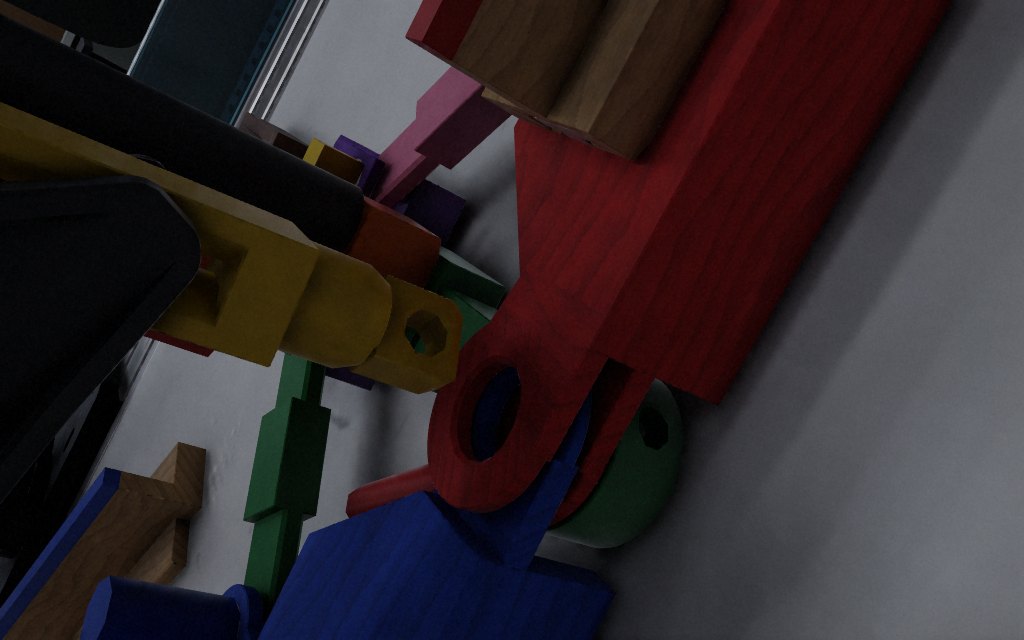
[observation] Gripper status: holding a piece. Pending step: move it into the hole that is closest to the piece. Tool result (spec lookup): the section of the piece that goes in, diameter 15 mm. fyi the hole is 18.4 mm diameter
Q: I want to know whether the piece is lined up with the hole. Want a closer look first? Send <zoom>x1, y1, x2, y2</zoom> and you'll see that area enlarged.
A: <zoom>150, 110, 680, 640</zoom>
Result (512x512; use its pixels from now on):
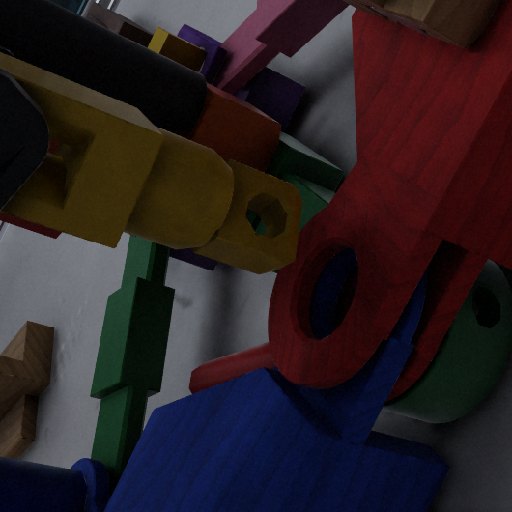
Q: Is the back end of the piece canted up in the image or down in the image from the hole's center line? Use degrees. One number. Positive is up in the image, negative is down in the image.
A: -1
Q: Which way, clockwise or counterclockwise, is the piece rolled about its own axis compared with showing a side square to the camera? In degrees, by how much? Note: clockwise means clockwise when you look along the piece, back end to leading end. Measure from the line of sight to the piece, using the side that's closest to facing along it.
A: Counterclockwise, 27 degrees
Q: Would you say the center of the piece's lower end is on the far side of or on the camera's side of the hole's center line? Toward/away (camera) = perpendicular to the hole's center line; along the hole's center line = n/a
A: Far side
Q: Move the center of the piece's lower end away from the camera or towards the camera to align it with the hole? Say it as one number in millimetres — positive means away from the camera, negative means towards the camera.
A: -1.1
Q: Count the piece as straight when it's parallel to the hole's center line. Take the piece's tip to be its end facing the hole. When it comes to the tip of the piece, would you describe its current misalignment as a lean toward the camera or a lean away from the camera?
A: Toward
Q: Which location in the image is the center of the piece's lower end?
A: [290, 234]
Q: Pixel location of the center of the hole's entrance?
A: [322, 288]
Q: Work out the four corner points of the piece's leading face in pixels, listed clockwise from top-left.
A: [284, 208], [306, 194], [297, 263], [275, 275]
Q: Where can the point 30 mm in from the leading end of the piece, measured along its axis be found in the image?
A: [135, 177]
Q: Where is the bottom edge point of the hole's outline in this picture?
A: [304, 338]
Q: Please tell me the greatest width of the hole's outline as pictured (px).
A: 105 px
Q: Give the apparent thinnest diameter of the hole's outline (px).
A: 57 px
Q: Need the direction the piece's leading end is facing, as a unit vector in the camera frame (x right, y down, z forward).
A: [0.81, 0.33, 0.48]
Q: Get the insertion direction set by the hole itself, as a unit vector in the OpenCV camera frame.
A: [0.77, 0.34, 0.54]
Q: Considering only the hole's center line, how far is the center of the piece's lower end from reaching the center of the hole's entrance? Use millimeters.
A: 9.8 mm
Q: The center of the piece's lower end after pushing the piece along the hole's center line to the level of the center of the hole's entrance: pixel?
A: [333, 251]
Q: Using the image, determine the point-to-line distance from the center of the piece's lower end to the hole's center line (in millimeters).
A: 7.2 mm
